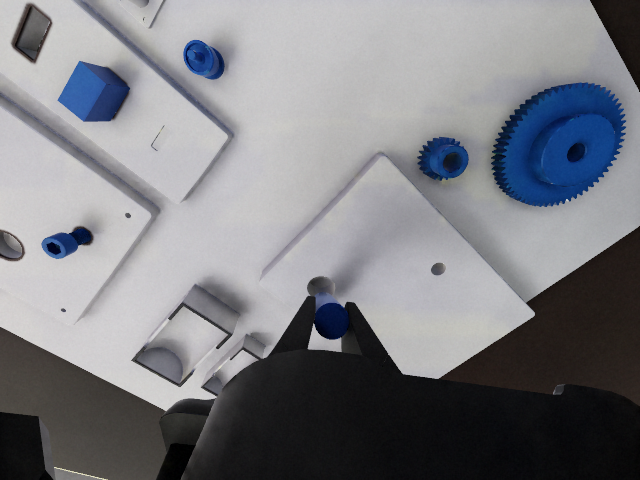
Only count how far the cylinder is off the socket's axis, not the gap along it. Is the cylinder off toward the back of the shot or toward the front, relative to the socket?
Toward the back
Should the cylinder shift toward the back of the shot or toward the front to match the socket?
Toward the front
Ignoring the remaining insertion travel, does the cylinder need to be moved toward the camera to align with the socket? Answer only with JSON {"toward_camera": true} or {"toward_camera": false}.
{"toward_camera": true}
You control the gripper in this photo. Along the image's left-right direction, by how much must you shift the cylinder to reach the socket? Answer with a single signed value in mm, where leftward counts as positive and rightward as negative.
+1.2 mm
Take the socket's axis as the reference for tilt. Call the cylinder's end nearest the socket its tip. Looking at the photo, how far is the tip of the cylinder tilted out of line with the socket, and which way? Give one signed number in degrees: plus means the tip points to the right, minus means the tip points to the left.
-4°
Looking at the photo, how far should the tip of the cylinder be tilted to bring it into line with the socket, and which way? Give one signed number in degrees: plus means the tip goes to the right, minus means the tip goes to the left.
4°
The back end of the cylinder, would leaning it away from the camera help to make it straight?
Yes
